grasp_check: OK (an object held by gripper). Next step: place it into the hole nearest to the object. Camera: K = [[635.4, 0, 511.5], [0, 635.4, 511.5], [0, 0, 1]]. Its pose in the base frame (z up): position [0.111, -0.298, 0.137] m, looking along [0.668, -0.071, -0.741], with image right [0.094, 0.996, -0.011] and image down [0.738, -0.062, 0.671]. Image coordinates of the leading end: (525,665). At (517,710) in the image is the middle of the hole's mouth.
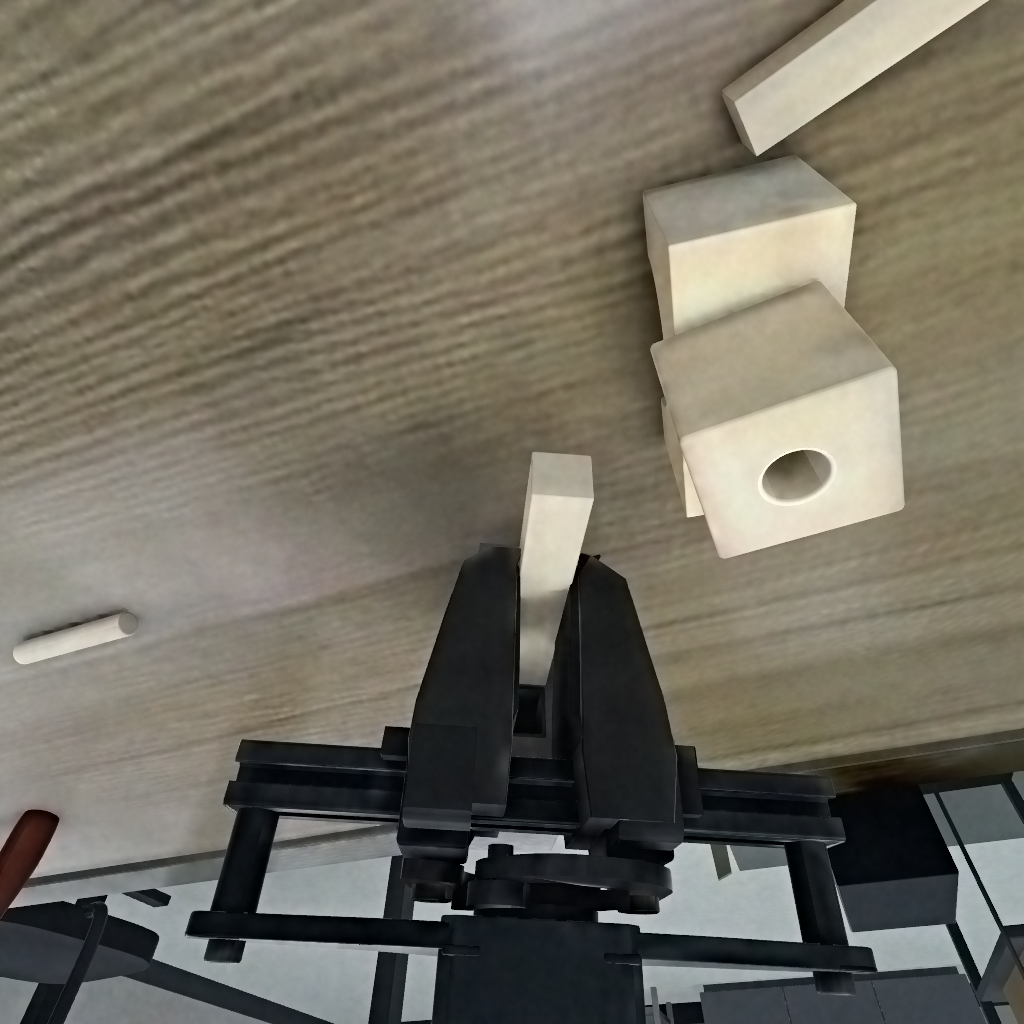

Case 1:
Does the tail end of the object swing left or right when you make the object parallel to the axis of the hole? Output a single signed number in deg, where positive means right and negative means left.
0
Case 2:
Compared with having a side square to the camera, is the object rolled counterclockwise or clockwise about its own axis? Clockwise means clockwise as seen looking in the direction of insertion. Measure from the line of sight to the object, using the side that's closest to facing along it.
counterclockwise
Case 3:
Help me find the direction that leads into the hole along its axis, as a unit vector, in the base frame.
[0.98, -0.19, 0.00]
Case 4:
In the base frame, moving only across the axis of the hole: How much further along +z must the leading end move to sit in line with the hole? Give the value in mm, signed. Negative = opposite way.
9.6
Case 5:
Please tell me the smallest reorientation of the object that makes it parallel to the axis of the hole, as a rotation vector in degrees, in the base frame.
[-2, -8, -1]
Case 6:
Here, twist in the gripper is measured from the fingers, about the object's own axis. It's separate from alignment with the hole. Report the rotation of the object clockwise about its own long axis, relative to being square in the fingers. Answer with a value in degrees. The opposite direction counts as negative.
0
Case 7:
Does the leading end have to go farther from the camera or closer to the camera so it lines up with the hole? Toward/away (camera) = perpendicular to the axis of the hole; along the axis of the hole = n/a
closer
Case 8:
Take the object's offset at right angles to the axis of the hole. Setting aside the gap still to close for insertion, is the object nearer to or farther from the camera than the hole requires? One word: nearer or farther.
farther
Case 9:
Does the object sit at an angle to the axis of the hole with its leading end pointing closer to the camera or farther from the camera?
farther
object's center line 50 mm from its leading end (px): (548,543)
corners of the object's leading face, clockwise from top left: (506,645), (545,648), (545,685), (504,683)
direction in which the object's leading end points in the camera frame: [-0.07, 0.64, 0.77]
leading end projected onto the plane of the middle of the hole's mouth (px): (523,676)
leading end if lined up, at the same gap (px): (519,699)
